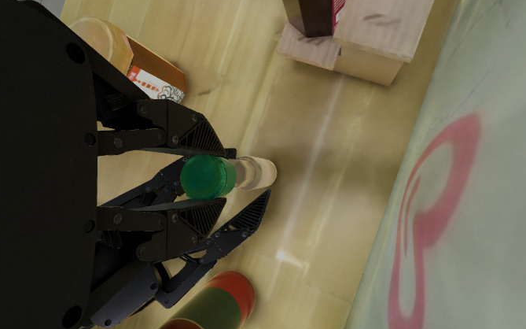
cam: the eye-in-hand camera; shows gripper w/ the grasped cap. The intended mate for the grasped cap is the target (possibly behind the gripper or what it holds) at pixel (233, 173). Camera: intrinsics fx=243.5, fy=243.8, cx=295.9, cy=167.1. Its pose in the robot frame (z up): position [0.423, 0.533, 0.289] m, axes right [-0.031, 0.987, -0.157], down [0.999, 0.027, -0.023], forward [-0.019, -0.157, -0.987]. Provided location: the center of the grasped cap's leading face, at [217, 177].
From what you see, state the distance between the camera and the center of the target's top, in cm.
23.5 cm
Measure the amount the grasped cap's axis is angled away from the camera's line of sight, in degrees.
25
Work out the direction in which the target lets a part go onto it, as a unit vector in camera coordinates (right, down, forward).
[0.16, 0.02, 0.99]
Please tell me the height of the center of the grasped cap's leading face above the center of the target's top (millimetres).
25.5
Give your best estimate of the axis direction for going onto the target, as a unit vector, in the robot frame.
[0.00, 0.00, -1.00]
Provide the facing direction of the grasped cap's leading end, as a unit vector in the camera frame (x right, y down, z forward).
[0.13, 0.02, 0.99]
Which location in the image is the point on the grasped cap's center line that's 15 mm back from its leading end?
[208, 177]
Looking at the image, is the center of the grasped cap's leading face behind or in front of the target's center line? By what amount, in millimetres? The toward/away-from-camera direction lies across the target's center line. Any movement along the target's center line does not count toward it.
2.3 mm behind
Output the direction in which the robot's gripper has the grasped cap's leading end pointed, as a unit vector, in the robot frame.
[0.00, -0.03, -1.00]
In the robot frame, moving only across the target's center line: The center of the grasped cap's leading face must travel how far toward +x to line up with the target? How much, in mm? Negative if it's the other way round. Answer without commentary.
-3.3
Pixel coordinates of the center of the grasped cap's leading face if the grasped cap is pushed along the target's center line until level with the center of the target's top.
[230, 176]
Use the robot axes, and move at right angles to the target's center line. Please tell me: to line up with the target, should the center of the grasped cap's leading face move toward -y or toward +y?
+y
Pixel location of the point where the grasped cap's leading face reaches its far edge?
[198, 177]
